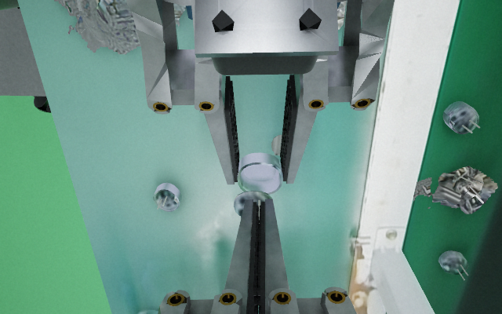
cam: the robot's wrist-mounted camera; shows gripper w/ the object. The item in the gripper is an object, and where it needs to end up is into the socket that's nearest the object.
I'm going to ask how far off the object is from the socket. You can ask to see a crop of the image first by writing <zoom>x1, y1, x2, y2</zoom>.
<zoom>180, 140, 310, 270</zoom>
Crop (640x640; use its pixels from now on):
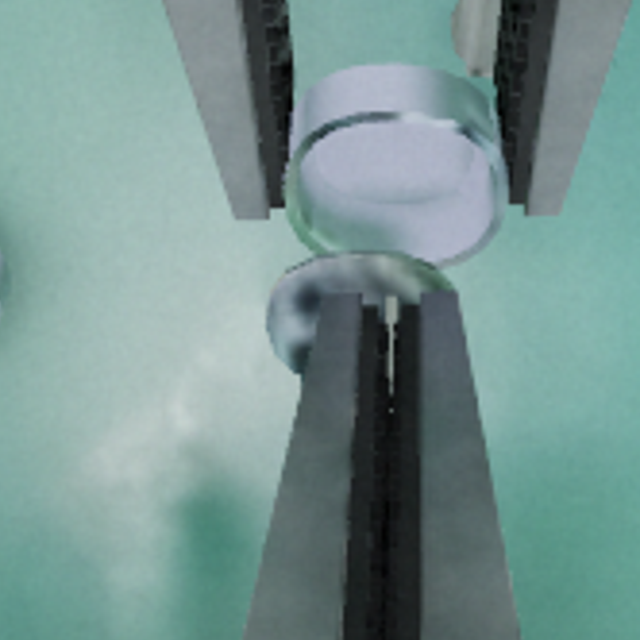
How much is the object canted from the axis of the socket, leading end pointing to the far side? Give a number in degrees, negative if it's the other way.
0
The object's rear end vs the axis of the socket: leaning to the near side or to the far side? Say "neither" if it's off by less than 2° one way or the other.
neither
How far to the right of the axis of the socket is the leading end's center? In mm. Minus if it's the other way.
-4.1
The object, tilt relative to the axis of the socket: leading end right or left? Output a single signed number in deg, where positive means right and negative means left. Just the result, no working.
1
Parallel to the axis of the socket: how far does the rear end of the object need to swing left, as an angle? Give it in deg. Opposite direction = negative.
-1
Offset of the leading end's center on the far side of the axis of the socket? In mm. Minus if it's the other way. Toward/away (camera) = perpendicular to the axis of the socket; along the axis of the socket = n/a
15.8
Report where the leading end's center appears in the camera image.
(363, 317)
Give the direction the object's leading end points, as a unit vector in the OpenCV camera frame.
[0.03, -0.47, 0.88]
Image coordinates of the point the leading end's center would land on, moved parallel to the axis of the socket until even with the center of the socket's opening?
(363, 302)
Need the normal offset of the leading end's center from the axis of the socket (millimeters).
16.3 mm
